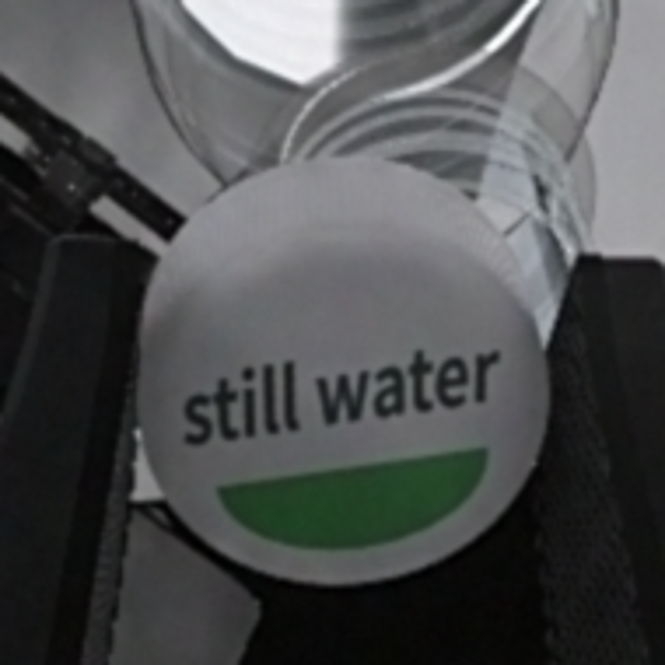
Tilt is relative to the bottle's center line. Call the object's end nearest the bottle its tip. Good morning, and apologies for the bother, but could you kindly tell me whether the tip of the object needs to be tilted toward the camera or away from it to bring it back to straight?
Toward

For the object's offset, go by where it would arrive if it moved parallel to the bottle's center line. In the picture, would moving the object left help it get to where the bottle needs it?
No

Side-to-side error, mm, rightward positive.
-8.6 mm

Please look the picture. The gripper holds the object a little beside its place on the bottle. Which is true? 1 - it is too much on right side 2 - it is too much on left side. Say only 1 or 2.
2
